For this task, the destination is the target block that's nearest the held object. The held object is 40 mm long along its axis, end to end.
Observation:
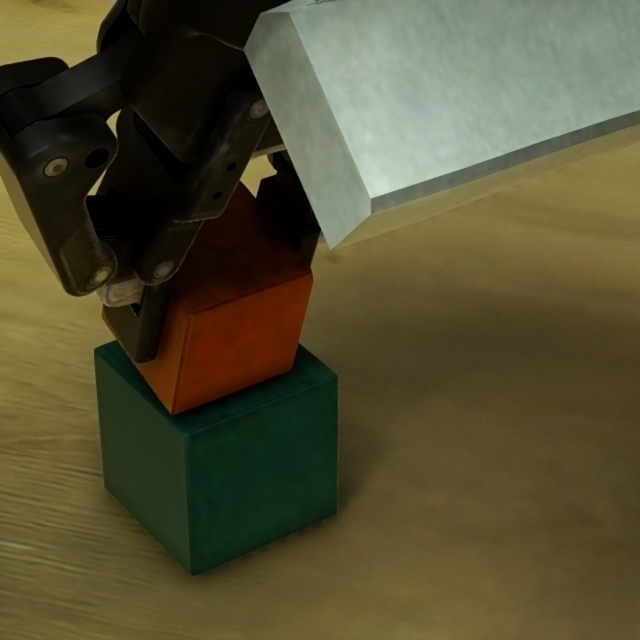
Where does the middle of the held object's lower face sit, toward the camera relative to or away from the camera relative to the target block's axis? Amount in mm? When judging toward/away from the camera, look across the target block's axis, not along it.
Toward, 3.2 mm
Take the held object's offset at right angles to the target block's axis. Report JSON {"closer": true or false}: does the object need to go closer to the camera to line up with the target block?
{"closer": false}
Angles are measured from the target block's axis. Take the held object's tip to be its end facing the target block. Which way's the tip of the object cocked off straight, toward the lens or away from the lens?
Away
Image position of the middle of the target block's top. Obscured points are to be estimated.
(214, 359)
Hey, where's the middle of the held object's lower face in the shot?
(196, 344)
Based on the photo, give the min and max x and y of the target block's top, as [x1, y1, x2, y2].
[91, 292, 340, 434]
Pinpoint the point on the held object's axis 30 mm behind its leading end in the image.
(210, 268)
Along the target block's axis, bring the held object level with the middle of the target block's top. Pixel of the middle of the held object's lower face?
(196, 366)
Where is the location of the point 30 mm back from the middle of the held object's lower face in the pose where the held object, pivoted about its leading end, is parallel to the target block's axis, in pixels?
(192, 250)
